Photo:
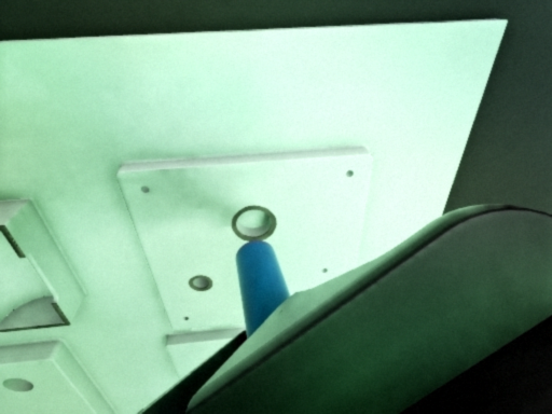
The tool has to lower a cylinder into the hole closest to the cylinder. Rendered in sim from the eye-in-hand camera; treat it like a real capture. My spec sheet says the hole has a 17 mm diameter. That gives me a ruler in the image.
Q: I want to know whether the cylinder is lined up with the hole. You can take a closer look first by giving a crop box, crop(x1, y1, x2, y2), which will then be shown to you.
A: crop(110, 150, 340, 380)
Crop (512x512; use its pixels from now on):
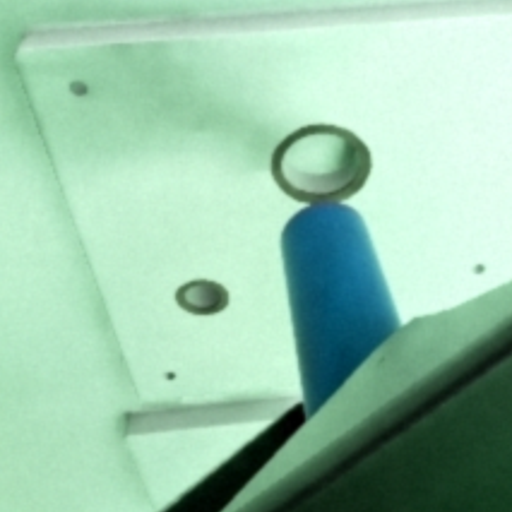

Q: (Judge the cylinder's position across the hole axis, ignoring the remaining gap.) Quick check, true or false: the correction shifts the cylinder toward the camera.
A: False

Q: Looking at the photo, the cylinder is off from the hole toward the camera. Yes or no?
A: Yes

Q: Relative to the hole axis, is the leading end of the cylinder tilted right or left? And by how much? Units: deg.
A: Left, 6 deg

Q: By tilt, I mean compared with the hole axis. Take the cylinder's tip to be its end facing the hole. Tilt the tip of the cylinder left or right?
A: Right

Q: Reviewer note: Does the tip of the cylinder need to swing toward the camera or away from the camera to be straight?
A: The tip needs to swing 9° toward the camera.
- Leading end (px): [324, 238]
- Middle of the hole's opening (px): [321, 165]
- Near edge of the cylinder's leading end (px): [320, 200]
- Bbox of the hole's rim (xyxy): [281, 133, 360, 196]
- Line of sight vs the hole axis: 38 deg
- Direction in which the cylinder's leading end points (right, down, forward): [-0.20, -0.42, 0.89]

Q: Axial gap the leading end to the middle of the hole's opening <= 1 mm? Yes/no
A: No
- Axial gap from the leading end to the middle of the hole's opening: 28.1 mm
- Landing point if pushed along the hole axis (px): [318, 146]
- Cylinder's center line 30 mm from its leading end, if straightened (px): [334, 382]
